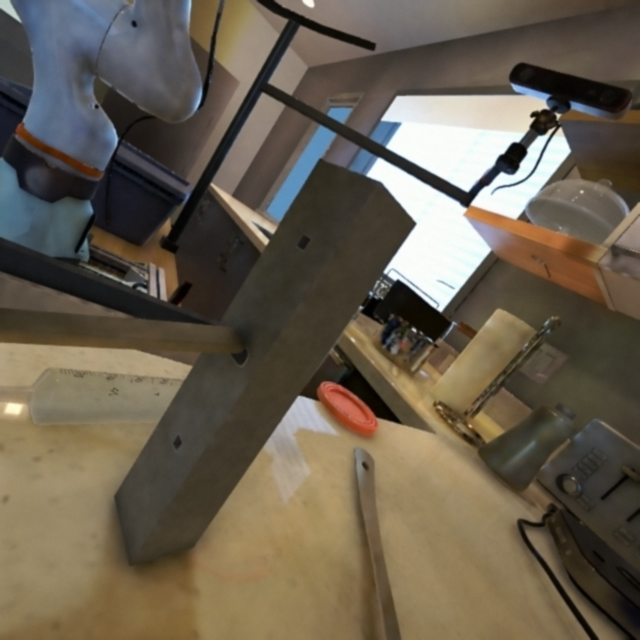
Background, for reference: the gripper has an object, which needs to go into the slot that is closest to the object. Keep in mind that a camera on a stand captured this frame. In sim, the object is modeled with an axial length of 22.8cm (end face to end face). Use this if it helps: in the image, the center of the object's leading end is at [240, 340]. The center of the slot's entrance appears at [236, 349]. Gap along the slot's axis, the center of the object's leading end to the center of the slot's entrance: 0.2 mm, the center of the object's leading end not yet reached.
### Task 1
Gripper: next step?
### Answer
Swing the object's back end 9° toward the top of the picture and 3° nearer to the camera, pivoting on its leading end. Shift the object 4 mm toward the bottom of the picture and 1 mm further from the camera. Then push it straight in.

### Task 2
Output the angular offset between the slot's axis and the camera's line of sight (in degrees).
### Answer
53

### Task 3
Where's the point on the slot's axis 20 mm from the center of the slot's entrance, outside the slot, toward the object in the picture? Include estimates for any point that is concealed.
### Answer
[193, 339]

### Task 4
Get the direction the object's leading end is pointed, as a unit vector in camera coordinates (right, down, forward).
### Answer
[0.68, 0.10, 0.73]

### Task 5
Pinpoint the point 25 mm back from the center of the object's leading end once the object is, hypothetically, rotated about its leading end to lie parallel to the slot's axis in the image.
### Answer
[185, 326]

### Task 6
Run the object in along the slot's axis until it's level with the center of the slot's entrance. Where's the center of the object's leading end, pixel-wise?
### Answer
[240, 340]
